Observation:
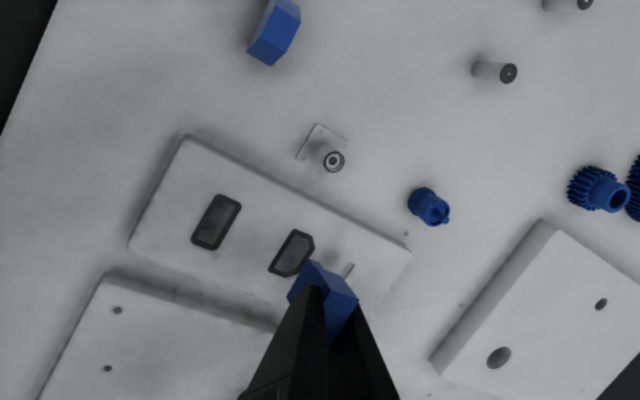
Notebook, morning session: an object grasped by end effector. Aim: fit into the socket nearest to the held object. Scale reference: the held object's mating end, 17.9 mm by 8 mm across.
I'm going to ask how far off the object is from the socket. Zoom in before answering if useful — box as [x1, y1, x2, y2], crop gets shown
[220, 210, 380, 370]
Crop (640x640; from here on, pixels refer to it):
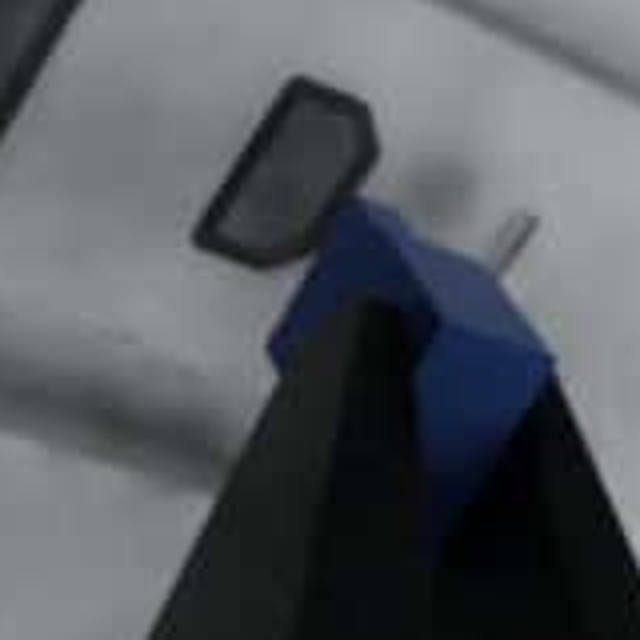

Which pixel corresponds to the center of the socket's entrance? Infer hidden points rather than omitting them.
(294,181)

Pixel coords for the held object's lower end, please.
(340,281)

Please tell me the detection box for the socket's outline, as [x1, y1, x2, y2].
[221, 98, 357, 249]

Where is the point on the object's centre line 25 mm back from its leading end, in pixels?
(430,432)

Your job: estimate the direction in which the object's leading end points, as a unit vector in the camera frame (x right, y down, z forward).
[-0.33, -0.32, 0.89]

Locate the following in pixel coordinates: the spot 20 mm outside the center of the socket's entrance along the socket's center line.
(338,286)

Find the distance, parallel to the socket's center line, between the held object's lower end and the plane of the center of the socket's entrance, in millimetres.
19 mm

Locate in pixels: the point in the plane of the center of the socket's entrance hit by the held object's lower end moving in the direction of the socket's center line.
(298,181)

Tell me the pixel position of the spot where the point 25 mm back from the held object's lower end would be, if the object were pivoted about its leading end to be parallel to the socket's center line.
(411,451)

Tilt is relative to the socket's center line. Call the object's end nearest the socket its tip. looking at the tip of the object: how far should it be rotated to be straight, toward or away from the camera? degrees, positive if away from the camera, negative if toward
-2°

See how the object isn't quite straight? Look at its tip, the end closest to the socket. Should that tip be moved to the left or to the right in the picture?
Right

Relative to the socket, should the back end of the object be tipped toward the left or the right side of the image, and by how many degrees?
Toward the left side, 5 degrees

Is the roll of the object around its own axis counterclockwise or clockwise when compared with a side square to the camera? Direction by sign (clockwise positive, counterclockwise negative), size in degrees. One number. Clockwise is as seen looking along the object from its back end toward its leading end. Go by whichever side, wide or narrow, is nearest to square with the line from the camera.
-33

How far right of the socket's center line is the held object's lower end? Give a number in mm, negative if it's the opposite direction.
0

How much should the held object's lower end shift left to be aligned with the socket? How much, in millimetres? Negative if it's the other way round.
0

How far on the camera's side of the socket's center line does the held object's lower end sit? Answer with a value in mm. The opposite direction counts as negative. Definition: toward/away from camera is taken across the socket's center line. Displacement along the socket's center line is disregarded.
0
